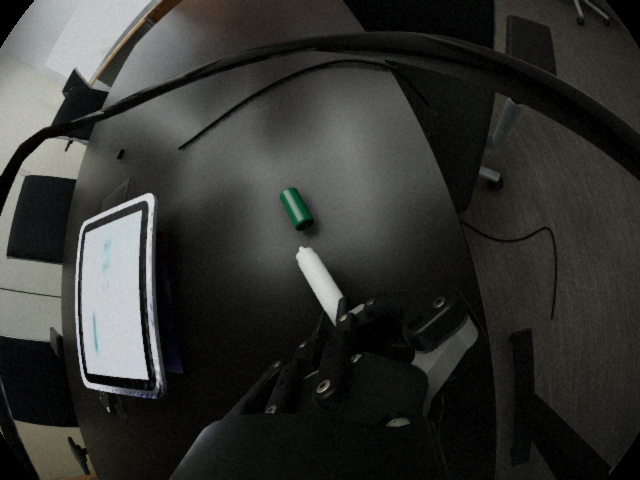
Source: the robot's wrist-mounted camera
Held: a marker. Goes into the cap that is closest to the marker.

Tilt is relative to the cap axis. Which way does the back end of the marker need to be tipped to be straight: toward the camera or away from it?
The back end needs to be tipped away from the camera.
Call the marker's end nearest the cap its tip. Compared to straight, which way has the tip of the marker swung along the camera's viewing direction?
Away from the camera
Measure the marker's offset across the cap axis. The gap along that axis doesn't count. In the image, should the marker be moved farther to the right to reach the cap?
Yes
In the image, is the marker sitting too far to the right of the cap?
No
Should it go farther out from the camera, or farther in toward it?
Farther out from the camera, 15 mm.
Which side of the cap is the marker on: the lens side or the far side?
the lens side
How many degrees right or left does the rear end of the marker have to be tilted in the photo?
3° left.
